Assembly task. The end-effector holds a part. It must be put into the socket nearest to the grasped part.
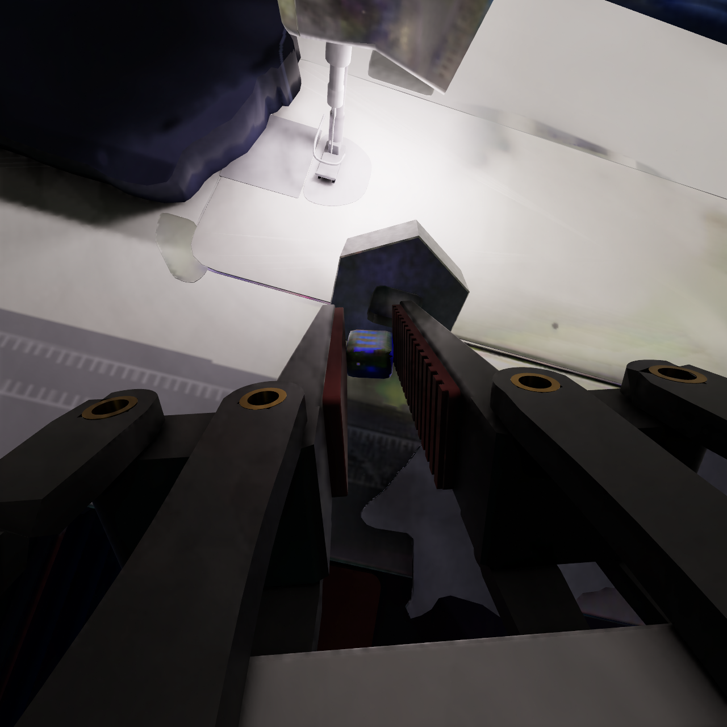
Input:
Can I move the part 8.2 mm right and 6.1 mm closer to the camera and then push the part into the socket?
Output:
Not yet. Roll the part 14° clockwise, as seen from its rear end. Then make that move, and guide it straight in.

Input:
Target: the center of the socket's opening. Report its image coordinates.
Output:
x=394, y=309

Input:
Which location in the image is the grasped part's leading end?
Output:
x=371, y=343

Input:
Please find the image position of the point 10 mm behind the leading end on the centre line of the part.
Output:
x=369, y=359

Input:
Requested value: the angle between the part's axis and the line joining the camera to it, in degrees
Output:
34°

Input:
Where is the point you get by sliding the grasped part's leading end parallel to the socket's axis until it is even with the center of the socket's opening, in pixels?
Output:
x=373, y=320

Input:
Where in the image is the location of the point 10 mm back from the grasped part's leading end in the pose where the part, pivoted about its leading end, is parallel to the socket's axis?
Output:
x=369, y=358
